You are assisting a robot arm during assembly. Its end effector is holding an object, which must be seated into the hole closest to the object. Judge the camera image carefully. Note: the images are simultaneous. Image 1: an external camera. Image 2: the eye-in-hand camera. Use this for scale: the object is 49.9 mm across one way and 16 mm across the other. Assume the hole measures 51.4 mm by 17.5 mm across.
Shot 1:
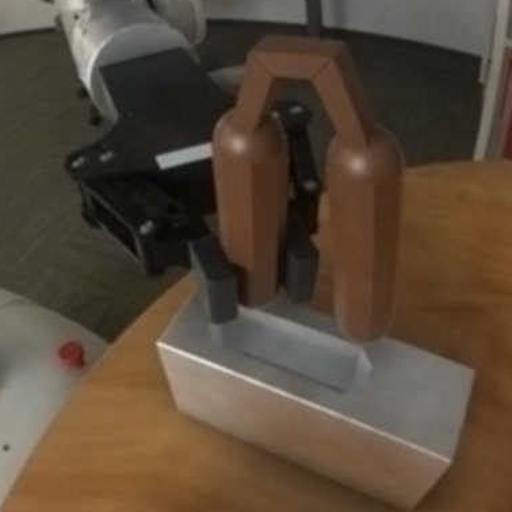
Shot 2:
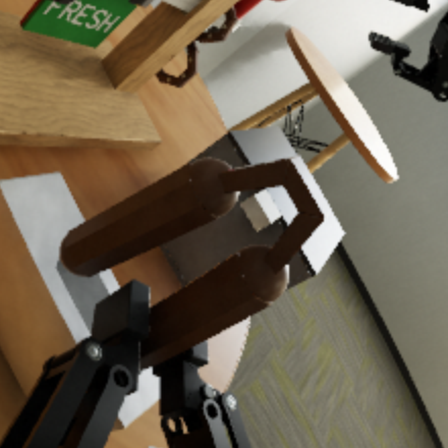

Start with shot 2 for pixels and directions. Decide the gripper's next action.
Shift the object 3 mm toward the bottom of the picture and 8 mm to the far side. Then push it straight in.
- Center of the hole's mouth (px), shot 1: [287, 345]
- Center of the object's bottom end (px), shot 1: [307, 315]
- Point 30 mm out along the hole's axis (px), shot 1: [289, 275]
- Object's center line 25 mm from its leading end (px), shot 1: [308, 255]
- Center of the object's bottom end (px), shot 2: [93, 307]
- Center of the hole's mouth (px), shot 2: [100, 314]
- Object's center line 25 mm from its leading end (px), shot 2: [147, 279]
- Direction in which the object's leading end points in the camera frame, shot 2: [-0.70, 0.51, 0.50]
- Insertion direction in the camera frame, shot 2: [-0.67, 0.53, 0.52]
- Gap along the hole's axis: 7 mm
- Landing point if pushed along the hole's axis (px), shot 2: [81, 313]
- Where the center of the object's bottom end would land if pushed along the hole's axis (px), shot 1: [306, 329]
